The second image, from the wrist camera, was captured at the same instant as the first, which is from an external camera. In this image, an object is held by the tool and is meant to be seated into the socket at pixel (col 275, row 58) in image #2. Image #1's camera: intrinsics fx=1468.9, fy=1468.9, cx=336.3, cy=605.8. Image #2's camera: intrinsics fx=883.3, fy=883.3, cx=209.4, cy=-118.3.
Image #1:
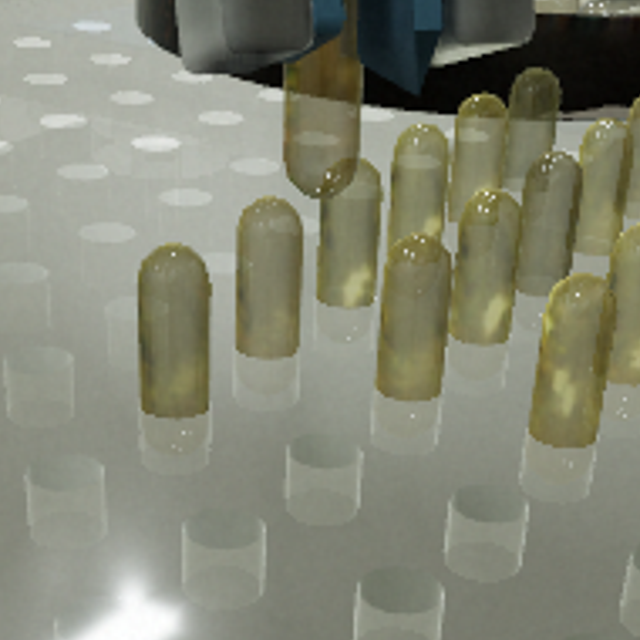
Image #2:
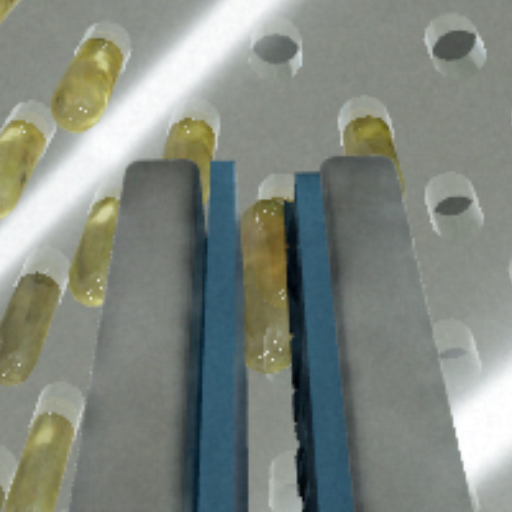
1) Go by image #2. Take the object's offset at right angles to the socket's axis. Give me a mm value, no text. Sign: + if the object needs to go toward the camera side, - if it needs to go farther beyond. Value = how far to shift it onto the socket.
8.6

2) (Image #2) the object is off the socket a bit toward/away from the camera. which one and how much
away, 8.6 mm

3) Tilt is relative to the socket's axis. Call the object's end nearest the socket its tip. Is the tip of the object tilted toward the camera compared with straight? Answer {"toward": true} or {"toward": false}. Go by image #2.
{"toward": true}

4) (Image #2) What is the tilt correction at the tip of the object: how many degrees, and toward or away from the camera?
3° away from the camera

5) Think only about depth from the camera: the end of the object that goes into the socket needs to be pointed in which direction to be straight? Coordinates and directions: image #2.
Away from the camera
